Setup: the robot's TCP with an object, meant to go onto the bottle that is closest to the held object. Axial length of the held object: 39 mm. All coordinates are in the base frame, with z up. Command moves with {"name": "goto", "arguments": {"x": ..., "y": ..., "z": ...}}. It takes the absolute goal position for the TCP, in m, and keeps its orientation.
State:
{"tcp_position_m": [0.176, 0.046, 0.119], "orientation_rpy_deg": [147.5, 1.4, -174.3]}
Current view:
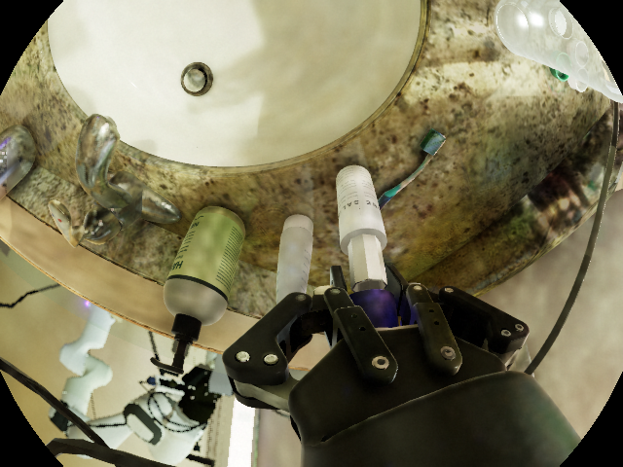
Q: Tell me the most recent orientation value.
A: [147.5, 1.4, -174.3]
